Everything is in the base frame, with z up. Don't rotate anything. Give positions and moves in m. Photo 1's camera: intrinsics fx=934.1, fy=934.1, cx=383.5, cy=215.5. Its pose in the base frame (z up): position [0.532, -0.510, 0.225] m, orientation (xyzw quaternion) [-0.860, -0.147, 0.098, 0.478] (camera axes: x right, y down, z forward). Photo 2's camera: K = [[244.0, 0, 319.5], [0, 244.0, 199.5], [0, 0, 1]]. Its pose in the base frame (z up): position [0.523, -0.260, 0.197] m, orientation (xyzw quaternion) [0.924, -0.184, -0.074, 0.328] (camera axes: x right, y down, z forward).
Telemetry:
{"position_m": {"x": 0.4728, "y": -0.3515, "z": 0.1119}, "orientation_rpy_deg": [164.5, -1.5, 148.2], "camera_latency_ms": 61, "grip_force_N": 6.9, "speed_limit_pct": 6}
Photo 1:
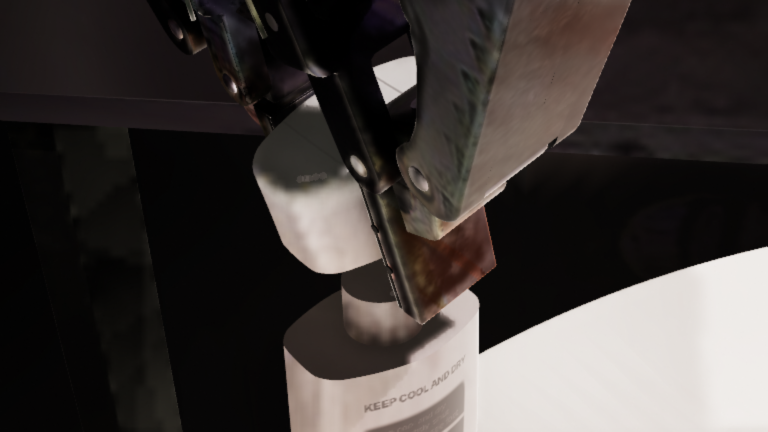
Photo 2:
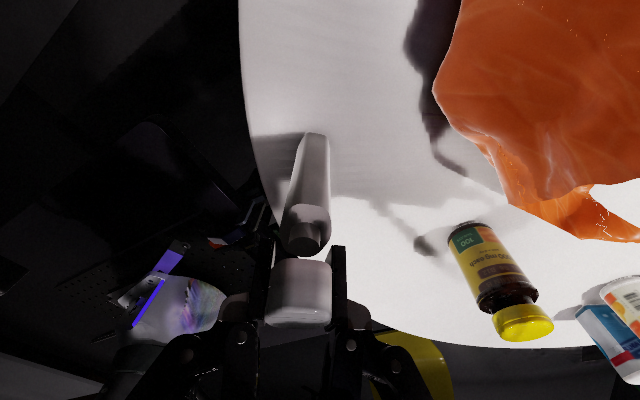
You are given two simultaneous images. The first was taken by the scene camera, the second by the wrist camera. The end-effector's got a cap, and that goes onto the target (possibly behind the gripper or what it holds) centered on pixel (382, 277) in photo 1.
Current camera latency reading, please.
61 ms
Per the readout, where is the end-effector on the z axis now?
0.1119 m
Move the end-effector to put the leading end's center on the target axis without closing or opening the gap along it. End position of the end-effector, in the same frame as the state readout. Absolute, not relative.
{"x": 0.4723, "y": -0.3533, "z": 0.1119}
